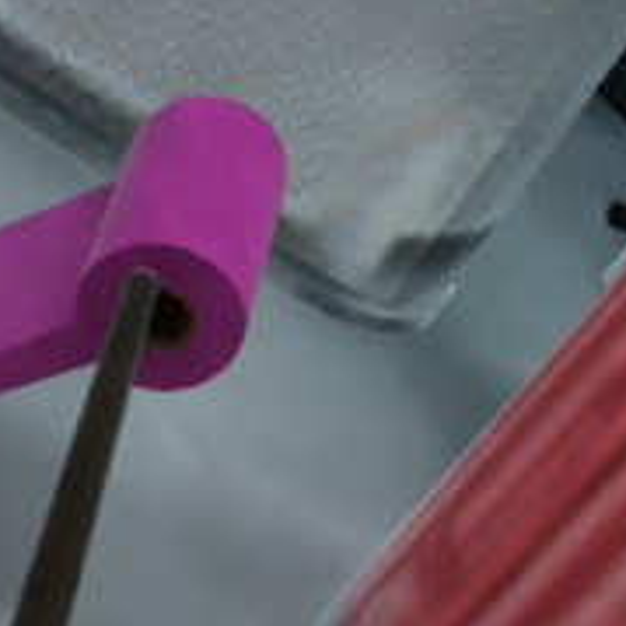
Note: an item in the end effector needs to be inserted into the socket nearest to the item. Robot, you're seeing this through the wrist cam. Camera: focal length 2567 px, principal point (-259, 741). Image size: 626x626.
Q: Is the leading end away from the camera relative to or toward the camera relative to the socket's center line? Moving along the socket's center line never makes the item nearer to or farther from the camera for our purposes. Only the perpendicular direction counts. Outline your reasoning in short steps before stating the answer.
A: Leading end at (142, 279), socket at (158, 318)
Gap along the axis ≈ 2.5 mm
Pushed straight in, it lands at (146, 268)
Its miss has a component of 44.3 px toward the camera
Scale that way ≈ 7.07 px/mm
Offset = 44.3 / 7.07 = 6.3 mm
Final answer: Toward
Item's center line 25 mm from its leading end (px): (109, 390)
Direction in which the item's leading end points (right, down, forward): [0.26, -0.64, 0.72]
